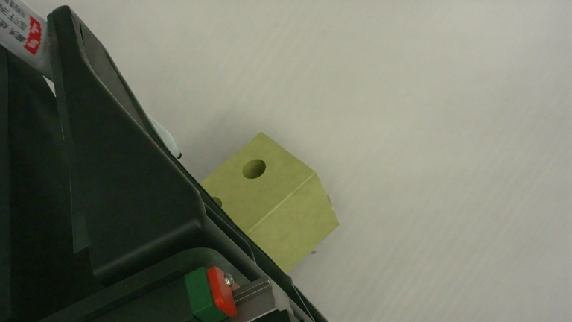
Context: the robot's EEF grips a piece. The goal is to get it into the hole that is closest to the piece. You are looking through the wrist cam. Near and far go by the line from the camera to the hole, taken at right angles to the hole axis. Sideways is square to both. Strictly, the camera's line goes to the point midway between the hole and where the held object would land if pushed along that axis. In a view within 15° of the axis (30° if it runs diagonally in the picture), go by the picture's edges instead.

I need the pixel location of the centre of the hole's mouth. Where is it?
[210, 207]
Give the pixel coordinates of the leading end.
[179, 157]
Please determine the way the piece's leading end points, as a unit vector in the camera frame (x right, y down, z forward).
[0.30, 0.35, 0.89]
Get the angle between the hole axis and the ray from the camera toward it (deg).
42°
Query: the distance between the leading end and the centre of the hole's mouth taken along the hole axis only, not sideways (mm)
29 mm
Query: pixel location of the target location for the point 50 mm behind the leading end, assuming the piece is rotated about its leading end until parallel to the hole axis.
[107, 48]
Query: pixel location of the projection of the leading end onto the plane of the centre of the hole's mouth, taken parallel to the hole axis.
[211, 206]
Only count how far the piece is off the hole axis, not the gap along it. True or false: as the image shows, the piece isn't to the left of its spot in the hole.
True
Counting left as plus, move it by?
1 mm
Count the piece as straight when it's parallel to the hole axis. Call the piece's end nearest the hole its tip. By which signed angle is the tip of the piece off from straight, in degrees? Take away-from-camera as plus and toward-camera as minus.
+14°
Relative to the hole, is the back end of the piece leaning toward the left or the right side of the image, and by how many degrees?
Toward the left side, 10 degrees
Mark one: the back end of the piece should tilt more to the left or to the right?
right
